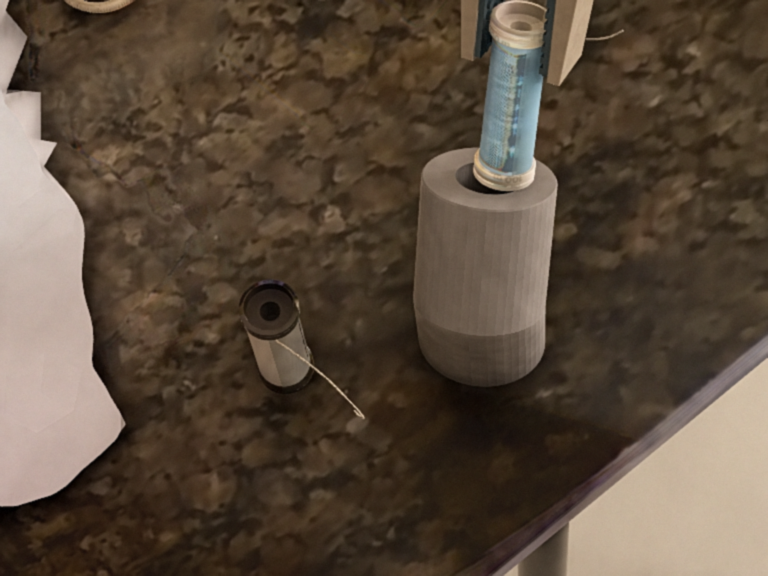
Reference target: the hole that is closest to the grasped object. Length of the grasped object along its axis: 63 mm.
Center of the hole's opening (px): (489, 177)
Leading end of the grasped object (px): (503, 174)
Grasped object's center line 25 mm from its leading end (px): (510, 111)
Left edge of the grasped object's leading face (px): (472, 171)
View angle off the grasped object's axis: 55°
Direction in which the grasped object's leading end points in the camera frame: [-0.07, 0.79, 0.61]
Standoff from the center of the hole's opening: 1 mm
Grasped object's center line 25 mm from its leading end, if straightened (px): (509, 106)
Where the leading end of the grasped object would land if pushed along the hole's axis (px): (502, 178)
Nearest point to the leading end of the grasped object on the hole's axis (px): (489, 173)
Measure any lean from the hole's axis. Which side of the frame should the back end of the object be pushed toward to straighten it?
Left
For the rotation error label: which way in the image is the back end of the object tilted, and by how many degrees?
Right, 2°
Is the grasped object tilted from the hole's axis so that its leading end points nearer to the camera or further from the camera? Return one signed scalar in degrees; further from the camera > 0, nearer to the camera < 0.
8
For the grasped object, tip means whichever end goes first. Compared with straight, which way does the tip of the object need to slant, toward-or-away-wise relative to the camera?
Toward the camera
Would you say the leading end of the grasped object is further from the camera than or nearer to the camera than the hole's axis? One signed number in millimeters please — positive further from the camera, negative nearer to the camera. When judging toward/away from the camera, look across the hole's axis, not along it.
0
